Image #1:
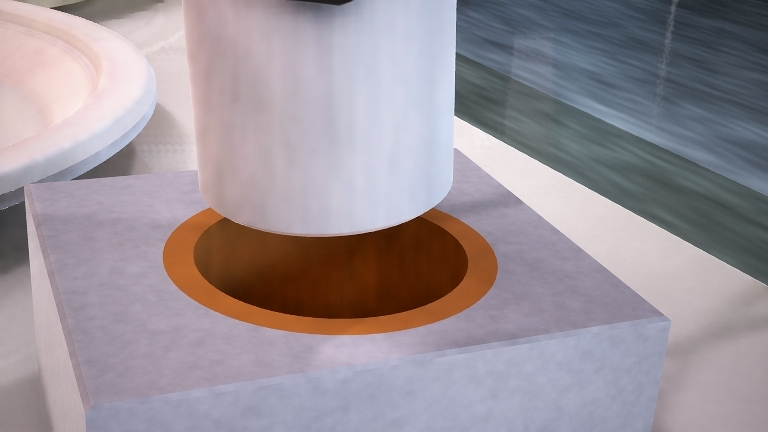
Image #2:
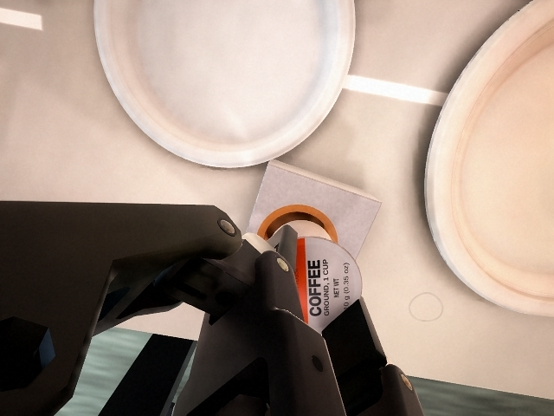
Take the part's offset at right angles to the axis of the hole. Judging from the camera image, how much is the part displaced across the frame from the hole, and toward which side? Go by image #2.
1.7 mm toward the right

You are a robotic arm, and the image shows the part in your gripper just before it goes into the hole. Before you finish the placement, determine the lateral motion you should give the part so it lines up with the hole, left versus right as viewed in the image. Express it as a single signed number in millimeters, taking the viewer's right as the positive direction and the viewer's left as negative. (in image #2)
-1.7 mm

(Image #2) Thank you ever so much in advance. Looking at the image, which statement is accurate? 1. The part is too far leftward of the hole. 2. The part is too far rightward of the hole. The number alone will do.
2

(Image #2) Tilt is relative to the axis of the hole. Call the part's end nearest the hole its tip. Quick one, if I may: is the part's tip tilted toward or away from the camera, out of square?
Away
